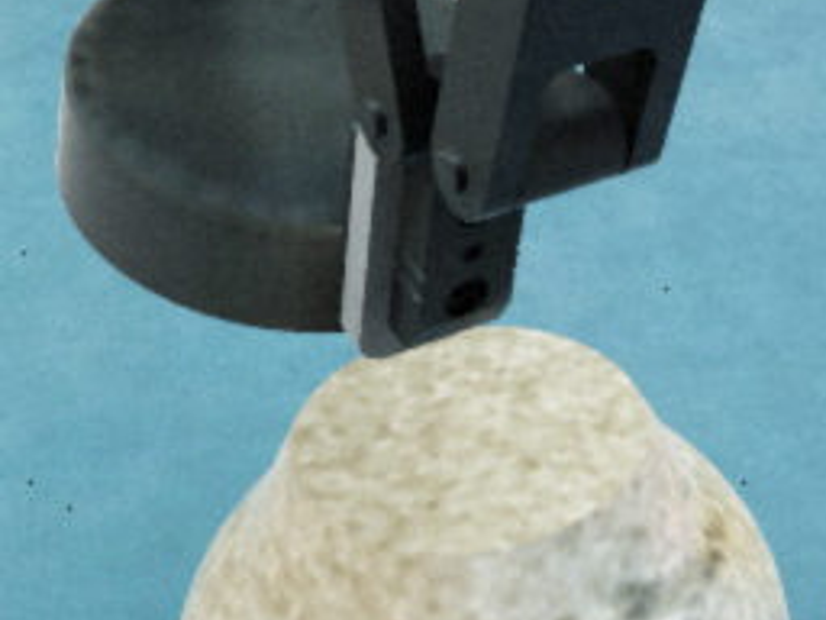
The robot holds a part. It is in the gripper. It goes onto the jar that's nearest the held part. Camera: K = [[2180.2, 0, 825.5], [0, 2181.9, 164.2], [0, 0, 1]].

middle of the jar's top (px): (469, 431)
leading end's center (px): (294, 177)
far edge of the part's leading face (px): (292, 43)
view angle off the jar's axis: 51°
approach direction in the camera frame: [-0.02, 0.84, 0.54]
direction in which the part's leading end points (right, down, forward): [-0.26, 0.77, 0.58]
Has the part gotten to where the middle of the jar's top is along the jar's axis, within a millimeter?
no
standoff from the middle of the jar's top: 41.1 mm
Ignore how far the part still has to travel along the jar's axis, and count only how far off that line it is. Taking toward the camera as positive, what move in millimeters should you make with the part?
12.1 mm
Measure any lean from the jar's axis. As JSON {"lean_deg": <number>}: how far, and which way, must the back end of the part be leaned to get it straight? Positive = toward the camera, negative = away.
{"lean_deg": -8}
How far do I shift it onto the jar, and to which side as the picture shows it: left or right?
21.5 mm to the right
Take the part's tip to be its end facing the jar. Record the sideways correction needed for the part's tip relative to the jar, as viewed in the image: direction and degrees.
Right, 13°
